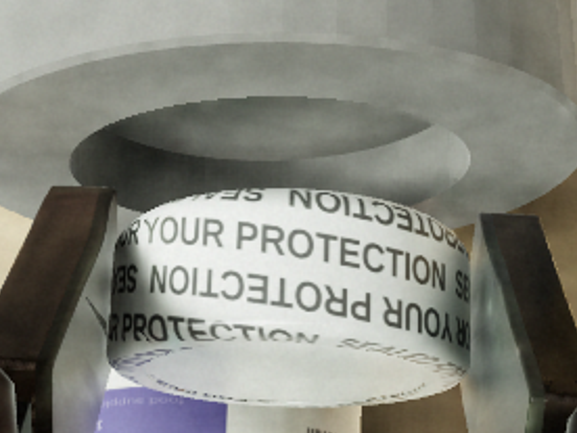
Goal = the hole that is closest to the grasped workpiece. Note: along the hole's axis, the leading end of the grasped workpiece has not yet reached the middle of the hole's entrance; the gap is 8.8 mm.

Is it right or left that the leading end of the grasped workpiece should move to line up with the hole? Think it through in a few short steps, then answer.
Leading end at [293, 243], hole at [271, 171]
Gap along the axis ≈ 8.8 mm
Pushed straight in, it lands at [291, 169]
Its miss has a component of 19.9 px right
Scale that way ≈ 8.7 px/mm
Offset = 19.9 / 8.7 = 2.3 mm
=> left
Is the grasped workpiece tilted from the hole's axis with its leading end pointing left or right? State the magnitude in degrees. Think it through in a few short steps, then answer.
Leading end at [293, 243]
10 mm back along its center line: [290, 329]
If it were straight, that would be at [295, 330]
The difference has a component of 4.8 px left
At about 9.04 px/mm, that's 4.8 / 9.04 = 0.5 mm
Its rear end leans asin(0.5 / 10) = 3° that way, so its leading end points right
=> 3° right
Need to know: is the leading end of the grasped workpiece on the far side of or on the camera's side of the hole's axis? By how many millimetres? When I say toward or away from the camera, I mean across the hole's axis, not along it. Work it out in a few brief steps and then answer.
Leading end at [293, 243], hole at [271, 171]
Gap along the axis ≈ 8.8 mm
Pushed straight in, it lands at [291, 169]
Its miss has a component of 1.3 px towards the camera
Scale that way ≈ 2.78 px/mm
Offset = 1.3 / 2.78 = 0.5 mm
=> 0.5 mm to the camera's side
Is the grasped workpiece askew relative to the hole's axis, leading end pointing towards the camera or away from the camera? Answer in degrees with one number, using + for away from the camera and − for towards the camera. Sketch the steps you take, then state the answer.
Leading end at [293, 243]
10 mm back along its center line: [290, 329]
If it were straight, that would be at [295, 330]
The difference has a component of 0.8 px towards the camera
At about 1.79 px/mm, that's 0.8 / 1.79 = 0.4 mm
Its rear end leans asin(0.4 / 10) = 2° that way, so its leading end points away from the camera
=> 2
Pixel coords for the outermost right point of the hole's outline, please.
[468, 167]
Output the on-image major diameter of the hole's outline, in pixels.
400
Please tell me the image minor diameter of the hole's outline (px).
129
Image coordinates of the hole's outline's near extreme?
[268, 96]
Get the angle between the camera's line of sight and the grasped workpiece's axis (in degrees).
72
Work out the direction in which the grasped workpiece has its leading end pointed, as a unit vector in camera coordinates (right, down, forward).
[0.02, -0.95, 0.32]
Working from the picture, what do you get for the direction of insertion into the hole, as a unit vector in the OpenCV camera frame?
[-0.03, -0.96, 0.27]
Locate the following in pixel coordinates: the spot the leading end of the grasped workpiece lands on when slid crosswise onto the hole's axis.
[273, 244]
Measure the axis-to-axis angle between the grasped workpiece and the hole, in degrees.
4
